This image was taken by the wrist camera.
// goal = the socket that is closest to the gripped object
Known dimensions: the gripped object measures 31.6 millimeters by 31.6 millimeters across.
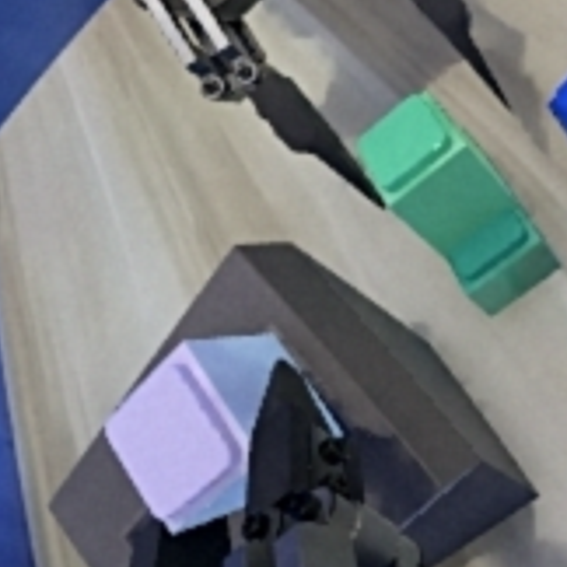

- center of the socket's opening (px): x=275, y=425
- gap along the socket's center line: 3.6 mm
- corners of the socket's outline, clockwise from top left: x=272, y=337, x=353, y=434, x=277, y=509, x=205, y=417

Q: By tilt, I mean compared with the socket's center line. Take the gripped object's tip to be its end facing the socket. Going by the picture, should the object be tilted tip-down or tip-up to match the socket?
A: tip-up

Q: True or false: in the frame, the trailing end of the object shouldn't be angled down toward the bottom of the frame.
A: False

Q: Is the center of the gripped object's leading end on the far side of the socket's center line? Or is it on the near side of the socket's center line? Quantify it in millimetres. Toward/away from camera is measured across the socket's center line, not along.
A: near side, 0.9 mm

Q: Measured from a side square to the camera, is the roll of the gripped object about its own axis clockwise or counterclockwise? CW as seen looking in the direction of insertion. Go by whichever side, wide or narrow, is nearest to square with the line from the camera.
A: counterclockwise

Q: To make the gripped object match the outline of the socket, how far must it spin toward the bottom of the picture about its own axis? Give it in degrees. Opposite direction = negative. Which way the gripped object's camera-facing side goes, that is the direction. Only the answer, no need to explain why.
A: -5

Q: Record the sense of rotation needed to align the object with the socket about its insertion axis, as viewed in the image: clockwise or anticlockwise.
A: anticlockwise
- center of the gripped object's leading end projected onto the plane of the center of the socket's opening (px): x=274, y=416
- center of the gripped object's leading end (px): x=267, y=419
